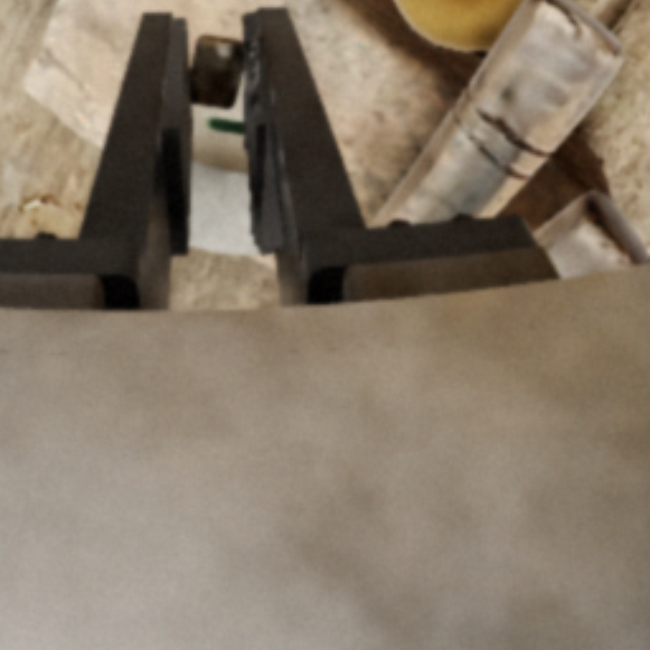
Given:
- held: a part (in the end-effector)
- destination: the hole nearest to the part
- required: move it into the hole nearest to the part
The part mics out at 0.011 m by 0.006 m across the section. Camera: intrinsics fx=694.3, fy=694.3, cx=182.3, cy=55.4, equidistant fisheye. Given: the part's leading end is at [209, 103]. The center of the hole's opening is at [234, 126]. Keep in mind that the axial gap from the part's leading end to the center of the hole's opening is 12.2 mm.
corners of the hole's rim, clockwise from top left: [209, 117], [257, 124], [259, 136], [210, 129]
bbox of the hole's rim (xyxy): [209, 117, 259, 136]
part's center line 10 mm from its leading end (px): [218, 64]
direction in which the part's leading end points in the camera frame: [-0.16, 0.87, 0.47]
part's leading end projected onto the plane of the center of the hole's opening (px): [200, 152]
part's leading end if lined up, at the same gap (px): [243, 82]
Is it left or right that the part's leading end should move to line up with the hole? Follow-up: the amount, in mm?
7 mm right
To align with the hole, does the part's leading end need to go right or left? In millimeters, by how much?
7 mm right
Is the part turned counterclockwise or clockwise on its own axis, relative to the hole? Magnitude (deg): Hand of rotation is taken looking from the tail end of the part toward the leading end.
1° counterclockwise
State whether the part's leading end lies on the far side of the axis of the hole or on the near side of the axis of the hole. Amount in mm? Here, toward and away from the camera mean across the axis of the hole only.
19 mm to the near side
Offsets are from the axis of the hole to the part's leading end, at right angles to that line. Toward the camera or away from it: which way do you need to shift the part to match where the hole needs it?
Away
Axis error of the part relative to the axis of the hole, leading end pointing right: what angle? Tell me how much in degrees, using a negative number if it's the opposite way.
-2
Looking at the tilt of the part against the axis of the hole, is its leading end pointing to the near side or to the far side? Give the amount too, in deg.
11° to the far side
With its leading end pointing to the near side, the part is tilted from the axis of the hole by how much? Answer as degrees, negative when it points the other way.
-11
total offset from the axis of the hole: 20 mm
